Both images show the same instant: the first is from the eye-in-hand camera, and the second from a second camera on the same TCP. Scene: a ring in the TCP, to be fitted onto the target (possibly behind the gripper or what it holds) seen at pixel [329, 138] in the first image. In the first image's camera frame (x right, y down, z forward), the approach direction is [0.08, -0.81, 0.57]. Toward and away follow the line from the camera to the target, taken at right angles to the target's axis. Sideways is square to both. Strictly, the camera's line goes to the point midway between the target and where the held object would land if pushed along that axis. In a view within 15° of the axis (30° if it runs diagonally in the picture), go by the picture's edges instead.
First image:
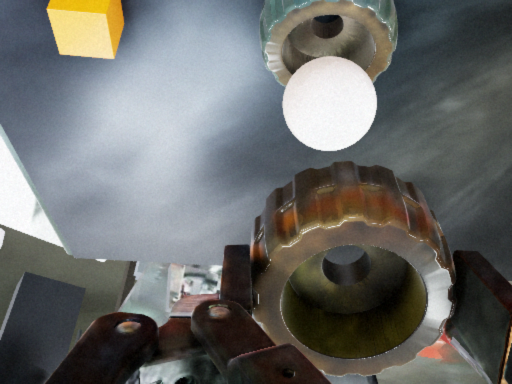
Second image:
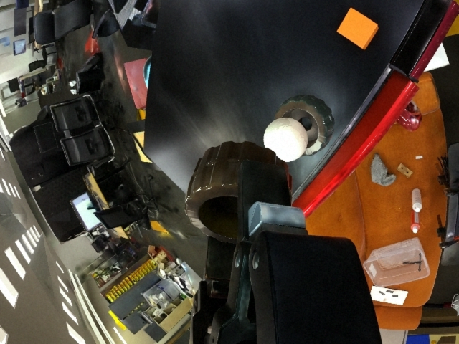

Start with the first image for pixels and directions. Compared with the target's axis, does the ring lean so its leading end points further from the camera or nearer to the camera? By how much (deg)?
Further, 27°

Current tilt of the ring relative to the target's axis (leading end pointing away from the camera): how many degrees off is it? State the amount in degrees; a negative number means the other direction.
27

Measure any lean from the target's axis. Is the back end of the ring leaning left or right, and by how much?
Right, 5°

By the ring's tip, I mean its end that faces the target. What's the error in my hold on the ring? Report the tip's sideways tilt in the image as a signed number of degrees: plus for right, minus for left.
-5°

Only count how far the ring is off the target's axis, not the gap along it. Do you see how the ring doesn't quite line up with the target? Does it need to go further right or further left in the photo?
It needs to go further left.

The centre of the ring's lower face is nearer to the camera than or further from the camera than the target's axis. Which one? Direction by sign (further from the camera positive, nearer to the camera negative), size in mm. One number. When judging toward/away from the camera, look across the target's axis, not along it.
-0.4
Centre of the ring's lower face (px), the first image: (342, 244)
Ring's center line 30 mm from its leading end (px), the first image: (352, 301)
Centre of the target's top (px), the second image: (276, 147)
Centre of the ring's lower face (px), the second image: (243, 179)
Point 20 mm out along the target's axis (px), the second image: (264, 157)
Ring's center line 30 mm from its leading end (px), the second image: (235, 218)
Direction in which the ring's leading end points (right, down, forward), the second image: [0.18, -0.68, 0.71]
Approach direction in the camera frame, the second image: [0.58, -0.43, 0.69]
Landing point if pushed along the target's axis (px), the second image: (274, 152)
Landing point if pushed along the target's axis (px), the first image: (342, 138)
